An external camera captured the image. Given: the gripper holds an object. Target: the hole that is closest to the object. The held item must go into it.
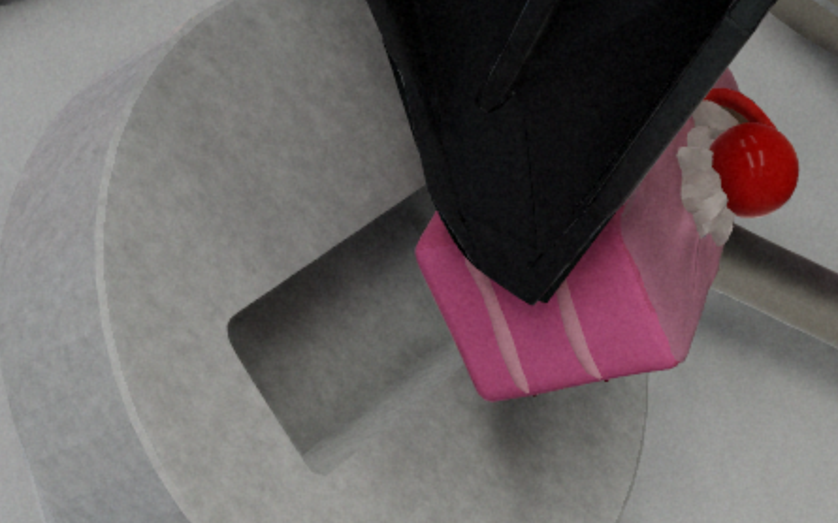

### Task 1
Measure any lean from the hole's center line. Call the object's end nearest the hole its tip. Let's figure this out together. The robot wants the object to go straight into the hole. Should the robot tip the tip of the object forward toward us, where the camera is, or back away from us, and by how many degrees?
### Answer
Back away from us, 21 degrees.
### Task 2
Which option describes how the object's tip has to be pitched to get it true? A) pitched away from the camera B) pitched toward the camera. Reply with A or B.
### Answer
A
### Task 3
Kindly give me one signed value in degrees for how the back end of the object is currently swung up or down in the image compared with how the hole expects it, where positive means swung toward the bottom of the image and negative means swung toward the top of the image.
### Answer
+8°
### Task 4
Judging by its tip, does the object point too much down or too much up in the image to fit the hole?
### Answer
up
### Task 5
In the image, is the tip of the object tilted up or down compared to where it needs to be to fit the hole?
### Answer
up
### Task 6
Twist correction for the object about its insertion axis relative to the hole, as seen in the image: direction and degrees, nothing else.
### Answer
clockwise 10°
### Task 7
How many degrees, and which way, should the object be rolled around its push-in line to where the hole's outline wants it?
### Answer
10° clockwise.
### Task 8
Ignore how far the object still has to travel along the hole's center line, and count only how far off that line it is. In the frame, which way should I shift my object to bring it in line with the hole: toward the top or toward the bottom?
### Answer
bottom
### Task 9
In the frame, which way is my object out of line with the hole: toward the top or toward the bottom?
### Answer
top
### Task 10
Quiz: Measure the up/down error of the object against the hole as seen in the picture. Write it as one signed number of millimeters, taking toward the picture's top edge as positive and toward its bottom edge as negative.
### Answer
+7.3 mm
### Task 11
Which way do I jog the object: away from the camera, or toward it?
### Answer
away
